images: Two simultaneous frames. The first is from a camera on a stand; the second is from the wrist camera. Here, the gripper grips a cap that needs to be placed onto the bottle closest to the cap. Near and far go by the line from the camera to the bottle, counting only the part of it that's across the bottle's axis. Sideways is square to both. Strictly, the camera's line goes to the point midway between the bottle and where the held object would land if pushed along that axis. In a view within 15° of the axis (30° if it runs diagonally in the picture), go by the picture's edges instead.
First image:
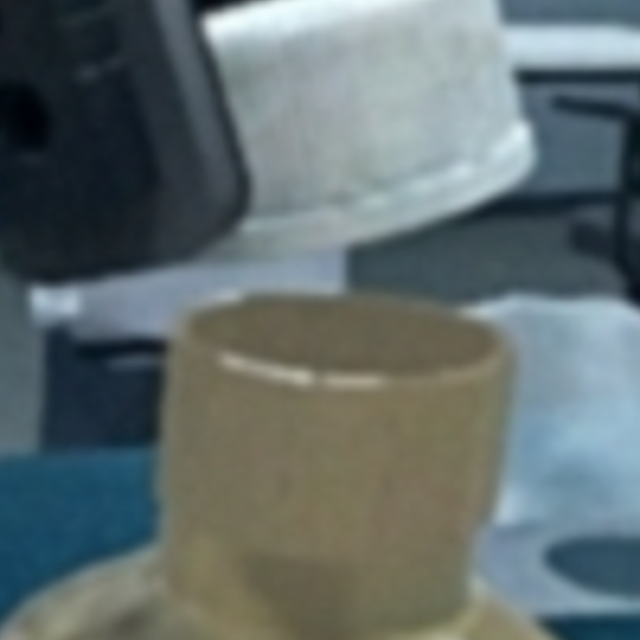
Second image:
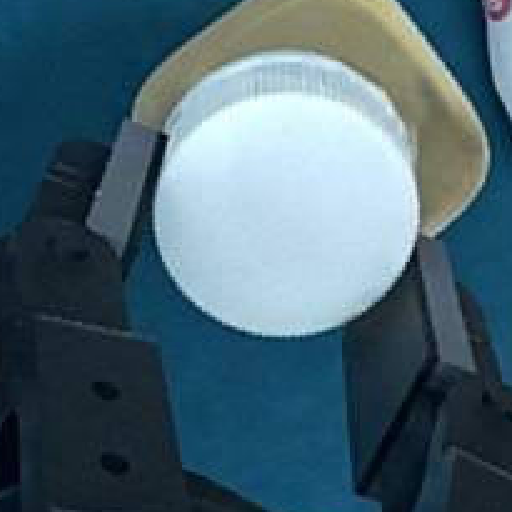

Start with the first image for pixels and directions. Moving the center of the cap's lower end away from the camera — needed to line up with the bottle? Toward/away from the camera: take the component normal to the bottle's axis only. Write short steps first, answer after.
Leading end at [336, 203], bottle at [342, 332]
Gap along the axis ≈ 10.7 mm
Pushed straight on, it lands at [327, 316]
Its miss has a component of 14.5 px away from the camera
Scale that way ≈ 2.73 px/mm
Offset = 14.5 / 2.73 = 5.3 mm
So: no
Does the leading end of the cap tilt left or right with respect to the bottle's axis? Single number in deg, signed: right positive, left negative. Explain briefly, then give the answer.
Leading end at [336, 203]
10 mm back along its center line: [313, 97]
If it were straight, that would be at [342, 93]
The difference has a component of 28.8 px left
At about 10.74 px/mm, that's 28.8 / 10.74 = 2.7 mm
Its back end leans asin(2.7 / 10) = 16° that way, so its leading end points right
So: +16
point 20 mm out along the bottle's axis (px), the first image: [359, 108]
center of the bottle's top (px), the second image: [318, 156]
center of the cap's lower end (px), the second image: [284, 172]
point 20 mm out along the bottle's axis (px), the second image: [321, 168]
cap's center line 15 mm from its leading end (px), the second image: [286, 211]
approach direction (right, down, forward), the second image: [-0.05, -0.01, 1.00]
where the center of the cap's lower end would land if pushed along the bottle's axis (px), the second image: [284, 165]
